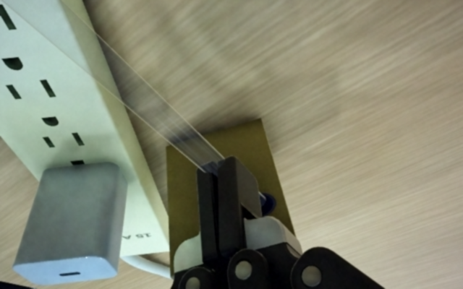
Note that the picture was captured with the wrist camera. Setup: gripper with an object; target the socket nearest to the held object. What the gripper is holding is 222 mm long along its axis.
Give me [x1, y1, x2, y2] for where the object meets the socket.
[210, 160, 310, 260]
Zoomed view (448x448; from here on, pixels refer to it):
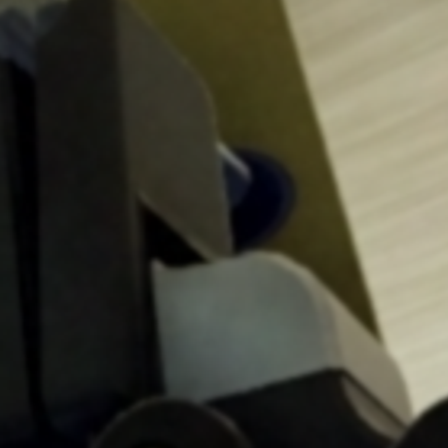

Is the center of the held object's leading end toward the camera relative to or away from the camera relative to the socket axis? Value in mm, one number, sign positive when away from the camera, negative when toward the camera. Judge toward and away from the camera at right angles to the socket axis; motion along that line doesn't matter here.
0.0

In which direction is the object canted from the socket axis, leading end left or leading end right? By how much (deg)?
right, 14 degrees

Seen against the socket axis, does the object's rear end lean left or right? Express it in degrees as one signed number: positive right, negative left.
-14
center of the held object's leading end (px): x=205, y=192
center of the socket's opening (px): x=212, y=203
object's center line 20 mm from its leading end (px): x=109, y=105
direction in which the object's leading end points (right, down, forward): [0.48, 0.51, 0.72]
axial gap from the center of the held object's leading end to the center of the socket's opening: 2.4 mm
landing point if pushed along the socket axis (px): x=211, y=204
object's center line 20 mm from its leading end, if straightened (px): x=158, y=83
